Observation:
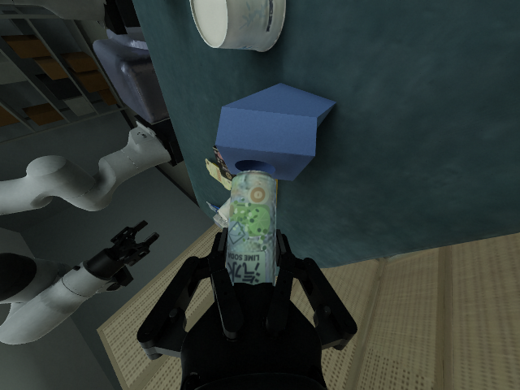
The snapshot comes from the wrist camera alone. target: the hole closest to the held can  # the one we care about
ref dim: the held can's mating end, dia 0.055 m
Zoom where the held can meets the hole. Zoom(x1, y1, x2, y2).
zoom(140, 100, 350, 310)
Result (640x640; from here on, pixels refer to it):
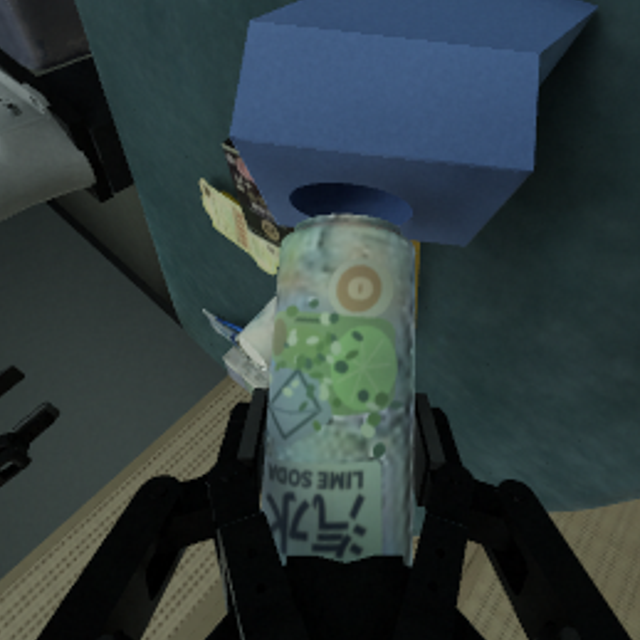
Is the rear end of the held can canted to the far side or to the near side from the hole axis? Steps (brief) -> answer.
If it were straight, the held can would be seen about 73° from end-on
It's seen about 71° from end-on
Its rear end leans 73 - 71 = 2° to the near side, so its leading end points to the far side
So: Near side
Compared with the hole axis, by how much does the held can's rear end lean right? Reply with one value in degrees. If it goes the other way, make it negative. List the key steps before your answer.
Leading end at [349, 232]
50 mm back along its center line: [344, 354]
If it were straight, that would be at [334, 353]
The difference has a component of 9.8 px right
At about 2.55 px/mm, that's 9.8 / 2.55 = 3.8 mm
Its rear end leans asin(3.8 / 50) = 4° that way, so its leading end points left
So: 4
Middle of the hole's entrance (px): [351, 208]
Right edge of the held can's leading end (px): [402, 235]
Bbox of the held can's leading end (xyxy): [294, 212, 402, 248]
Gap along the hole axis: 16.5 mm
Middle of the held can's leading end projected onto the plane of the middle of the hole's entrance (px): [353, 194]
